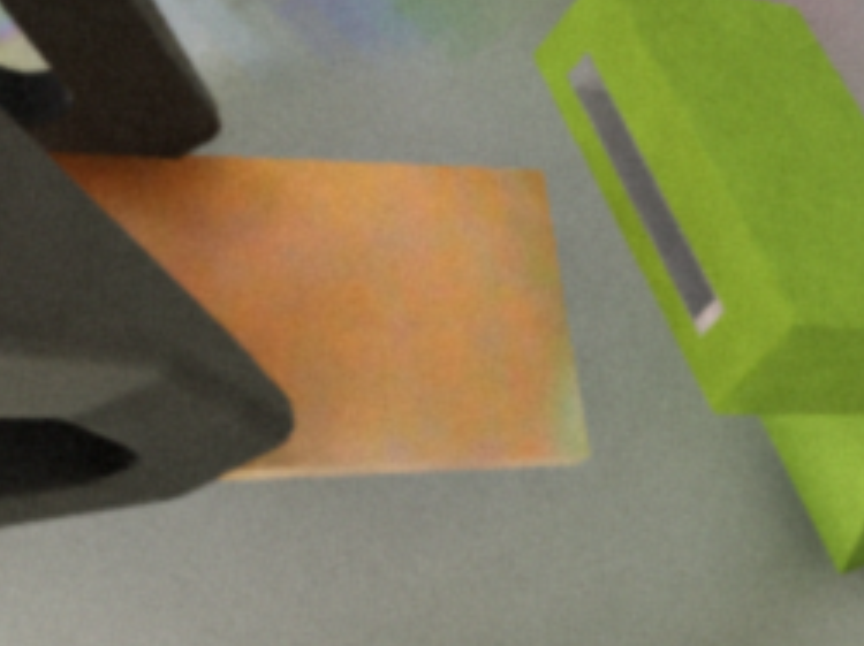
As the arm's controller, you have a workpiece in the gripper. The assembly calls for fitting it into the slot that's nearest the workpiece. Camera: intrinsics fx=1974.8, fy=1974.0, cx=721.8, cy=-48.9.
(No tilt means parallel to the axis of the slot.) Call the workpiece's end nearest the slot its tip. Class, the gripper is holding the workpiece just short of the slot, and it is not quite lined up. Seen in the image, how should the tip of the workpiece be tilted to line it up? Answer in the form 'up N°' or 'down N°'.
down 2°

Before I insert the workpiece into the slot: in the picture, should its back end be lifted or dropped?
Lifted

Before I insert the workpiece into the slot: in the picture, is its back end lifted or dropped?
Dropped

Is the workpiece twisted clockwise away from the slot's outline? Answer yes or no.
Yes

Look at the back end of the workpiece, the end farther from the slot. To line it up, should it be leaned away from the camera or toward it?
Toward it

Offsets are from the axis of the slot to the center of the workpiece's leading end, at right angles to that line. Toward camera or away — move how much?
7.4 mm toward the camera.

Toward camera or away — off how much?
7.4 mm away from the camera.

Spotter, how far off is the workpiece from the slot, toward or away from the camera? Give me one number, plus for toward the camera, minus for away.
-7.4 mm

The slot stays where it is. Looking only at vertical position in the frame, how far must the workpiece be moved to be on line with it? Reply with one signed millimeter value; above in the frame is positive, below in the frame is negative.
+13.9 mm
